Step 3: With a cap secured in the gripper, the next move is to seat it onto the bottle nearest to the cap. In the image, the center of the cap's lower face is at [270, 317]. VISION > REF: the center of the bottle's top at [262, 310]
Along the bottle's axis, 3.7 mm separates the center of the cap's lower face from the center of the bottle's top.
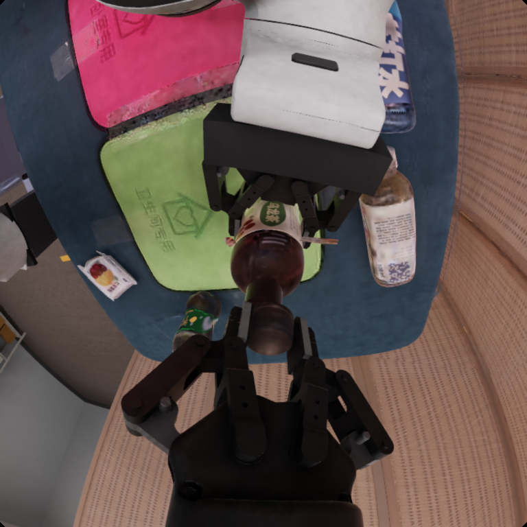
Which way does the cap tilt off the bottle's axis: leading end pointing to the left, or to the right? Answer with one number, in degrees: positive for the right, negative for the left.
1

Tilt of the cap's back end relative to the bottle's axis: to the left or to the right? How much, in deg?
1° left

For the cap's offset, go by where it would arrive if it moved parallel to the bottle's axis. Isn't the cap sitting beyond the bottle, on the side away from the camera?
Yes

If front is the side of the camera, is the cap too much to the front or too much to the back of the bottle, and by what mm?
Too much to the back, 2.4 mm.

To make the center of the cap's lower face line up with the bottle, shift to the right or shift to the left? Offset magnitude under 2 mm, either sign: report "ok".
left

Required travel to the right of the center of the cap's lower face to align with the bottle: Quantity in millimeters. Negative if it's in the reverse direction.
-6.5
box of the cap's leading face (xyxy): [248, 301, 294, 331]
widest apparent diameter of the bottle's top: 39 px
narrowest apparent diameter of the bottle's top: 26 px
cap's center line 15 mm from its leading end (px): [269, 334]
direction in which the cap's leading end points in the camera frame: [0.09, -0.60, 0.80]
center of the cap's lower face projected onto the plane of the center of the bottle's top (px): [271, 313]
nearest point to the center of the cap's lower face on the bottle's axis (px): [262, 314]
